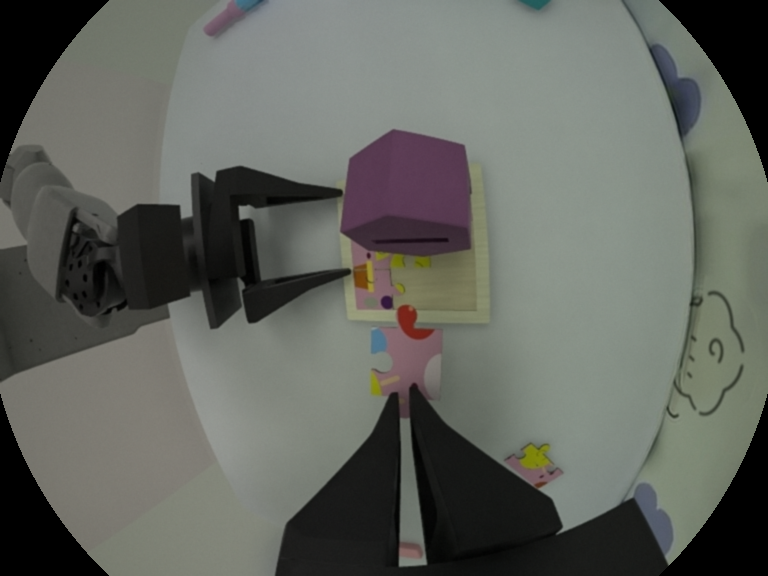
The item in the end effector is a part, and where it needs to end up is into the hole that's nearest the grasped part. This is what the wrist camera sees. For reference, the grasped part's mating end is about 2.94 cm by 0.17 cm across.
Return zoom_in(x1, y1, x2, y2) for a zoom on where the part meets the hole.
zoom_in(280, 180, 580, 480)
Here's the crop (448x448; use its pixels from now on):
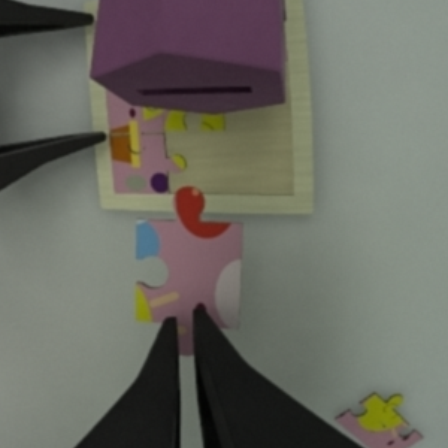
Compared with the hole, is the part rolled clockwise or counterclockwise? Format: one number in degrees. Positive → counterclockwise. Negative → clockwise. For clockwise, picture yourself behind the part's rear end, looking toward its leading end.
-5
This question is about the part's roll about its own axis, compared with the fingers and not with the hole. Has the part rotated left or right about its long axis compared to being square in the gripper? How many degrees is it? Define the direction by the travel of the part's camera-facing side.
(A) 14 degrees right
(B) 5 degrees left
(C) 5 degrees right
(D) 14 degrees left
D
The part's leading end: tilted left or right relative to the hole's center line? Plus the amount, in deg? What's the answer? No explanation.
Left, 4 degrees
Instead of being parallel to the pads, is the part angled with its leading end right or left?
Right
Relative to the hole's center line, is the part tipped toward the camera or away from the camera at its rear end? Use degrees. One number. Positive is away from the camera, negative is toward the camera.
+3
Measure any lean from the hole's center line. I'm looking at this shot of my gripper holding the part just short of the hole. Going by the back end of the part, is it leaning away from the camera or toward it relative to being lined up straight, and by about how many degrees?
Away from the camera, 3°
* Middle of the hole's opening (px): (193, 90)
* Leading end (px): (188, 185)
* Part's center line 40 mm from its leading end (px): (188, 327)
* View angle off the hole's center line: 73 degrees
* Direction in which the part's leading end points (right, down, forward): [0.00, -1.00, 0.07]
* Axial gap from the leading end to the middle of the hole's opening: 27.8 mm
